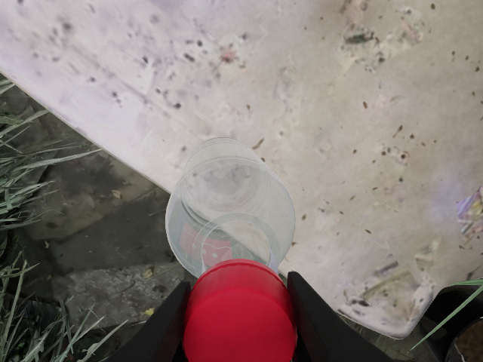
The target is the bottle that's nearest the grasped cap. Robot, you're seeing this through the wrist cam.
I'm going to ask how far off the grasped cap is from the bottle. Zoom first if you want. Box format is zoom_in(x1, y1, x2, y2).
zoom_in(150, 162, 350, 362)
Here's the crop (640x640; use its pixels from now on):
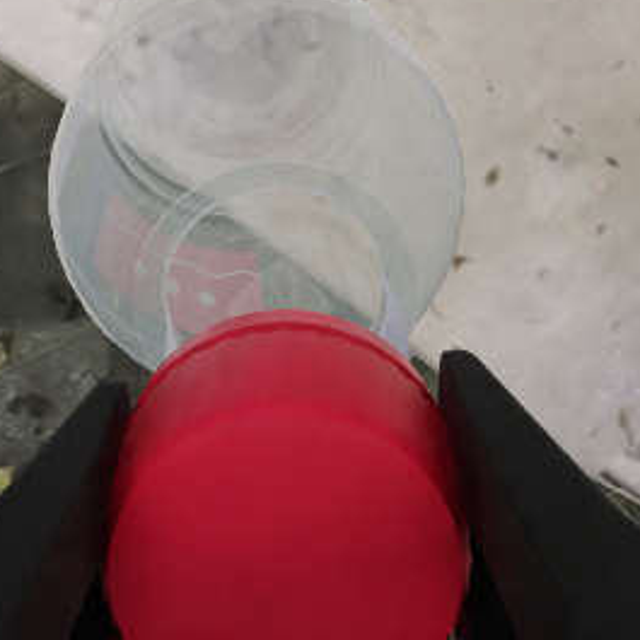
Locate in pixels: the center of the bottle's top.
(288, 364)
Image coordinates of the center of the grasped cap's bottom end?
(286, 459)
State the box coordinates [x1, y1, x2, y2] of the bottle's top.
[165, 247, 409, 475]
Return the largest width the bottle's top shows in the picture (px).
247
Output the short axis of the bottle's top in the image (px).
225
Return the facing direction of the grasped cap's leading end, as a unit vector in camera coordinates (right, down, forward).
[0.00, -0.19, 0.98]
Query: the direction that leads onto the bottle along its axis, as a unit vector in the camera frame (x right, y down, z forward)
[-0.08, -0.20, 0.98]
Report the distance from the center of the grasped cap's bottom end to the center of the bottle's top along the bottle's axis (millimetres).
5
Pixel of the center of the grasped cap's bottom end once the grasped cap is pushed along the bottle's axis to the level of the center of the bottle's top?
(282, 432)
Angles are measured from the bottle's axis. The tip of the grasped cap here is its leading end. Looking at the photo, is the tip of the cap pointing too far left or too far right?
It's pointing too far right.
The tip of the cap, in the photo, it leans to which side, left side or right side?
right
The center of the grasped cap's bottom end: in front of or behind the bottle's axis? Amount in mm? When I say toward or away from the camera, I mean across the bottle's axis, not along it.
7 mm behind
